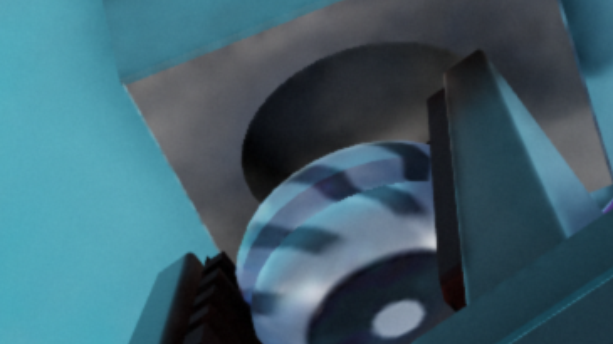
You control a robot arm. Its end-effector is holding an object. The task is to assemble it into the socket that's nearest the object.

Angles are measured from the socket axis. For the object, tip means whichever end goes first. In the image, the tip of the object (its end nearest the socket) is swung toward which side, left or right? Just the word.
left
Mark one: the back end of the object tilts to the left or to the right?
right
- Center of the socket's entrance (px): (370, 140)
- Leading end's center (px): (353, 216)
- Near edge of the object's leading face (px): (327, 141)
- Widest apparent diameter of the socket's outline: 262 px
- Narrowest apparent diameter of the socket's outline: 178 px
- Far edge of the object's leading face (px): (376, 284)
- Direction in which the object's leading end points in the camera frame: [-0.28, -0.67, 0.69]
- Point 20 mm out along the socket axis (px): (428, 310)
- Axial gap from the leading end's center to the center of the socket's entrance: 8.4 mm
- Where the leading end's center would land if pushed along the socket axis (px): (331, 148)
